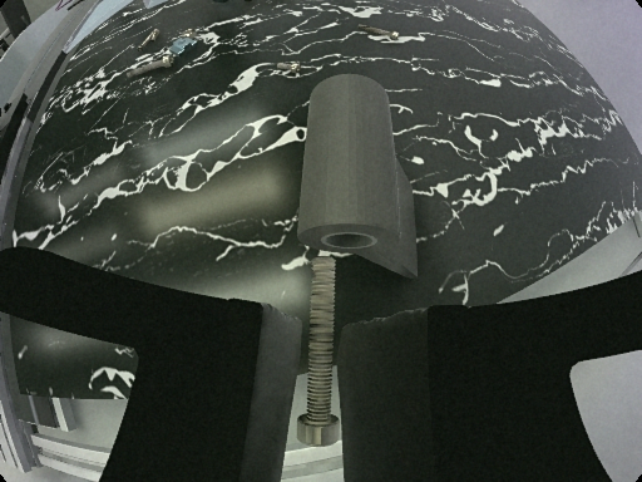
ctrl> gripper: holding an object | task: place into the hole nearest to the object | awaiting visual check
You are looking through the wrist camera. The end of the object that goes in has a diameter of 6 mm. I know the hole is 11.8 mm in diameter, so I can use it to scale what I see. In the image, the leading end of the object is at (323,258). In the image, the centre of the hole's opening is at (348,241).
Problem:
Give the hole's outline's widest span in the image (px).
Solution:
48 px
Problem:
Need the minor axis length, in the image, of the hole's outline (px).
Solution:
13 px
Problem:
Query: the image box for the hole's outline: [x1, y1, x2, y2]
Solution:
[324, 233, 372, 247]
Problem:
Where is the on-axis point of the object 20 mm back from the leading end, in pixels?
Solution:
(321,339)
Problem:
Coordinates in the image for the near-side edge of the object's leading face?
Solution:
(323,255)
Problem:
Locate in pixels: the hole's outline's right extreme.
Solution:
(372,242)
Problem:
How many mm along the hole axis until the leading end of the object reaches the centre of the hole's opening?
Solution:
4 mm
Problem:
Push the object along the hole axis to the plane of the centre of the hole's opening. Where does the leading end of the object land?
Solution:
(324,242)
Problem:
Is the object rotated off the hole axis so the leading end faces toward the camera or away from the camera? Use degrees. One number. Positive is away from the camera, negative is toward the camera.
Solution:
2
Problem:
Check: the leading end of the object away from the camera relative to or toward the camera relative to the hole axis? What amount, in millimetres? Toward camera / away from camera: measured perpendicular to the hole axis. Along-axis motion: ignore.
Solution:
Away, 2 mm
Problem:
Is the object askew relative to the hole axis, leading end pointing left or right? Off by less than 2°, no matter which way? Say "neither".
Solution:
neither
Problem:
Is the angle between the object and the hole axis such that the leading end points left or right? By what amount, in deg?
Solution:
Left, 1°
